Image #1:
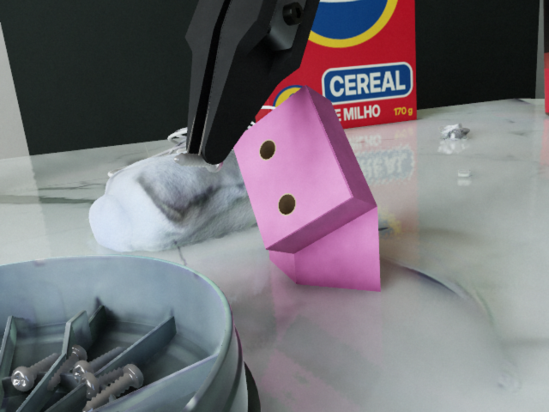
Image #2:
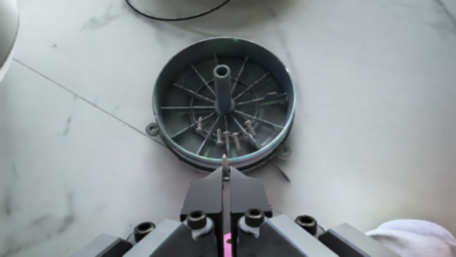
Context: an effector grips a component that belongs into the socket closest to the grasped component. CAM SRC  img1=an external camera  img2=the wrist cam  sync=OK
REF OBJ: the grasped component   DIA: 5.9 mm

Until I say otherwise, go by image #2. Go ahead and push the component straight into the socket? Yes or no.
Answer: No. Tilt the component's back end 11° to the near side, pivoting on its leading end. Move the component 6.2 mm to the far side. Then guide it straight in.
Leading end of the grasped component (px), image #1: (217, 161)
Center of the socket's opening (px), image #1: (286, 204)
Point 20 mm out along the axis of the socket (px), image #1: (247, 193)
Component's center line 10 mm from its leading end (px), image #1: (190, 160)
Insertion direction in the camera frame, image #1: [0.61, 0.16, 0.78]
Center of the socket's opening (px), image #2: (232, 241)
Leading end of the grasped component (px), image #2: (226, 182)
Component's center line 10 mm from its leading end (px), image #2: (225, 164)
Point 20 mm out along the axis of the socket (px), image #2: (229, 205)
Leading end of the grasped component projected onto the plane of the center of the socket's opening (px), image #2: (232, 246)
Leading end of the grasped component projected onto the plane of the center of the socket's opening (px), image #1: (290, 186)
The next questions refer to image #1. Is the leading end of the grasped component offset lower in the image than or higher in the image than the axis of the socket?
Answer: Higher
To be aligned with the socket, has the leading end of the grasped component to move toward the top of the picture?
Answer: No
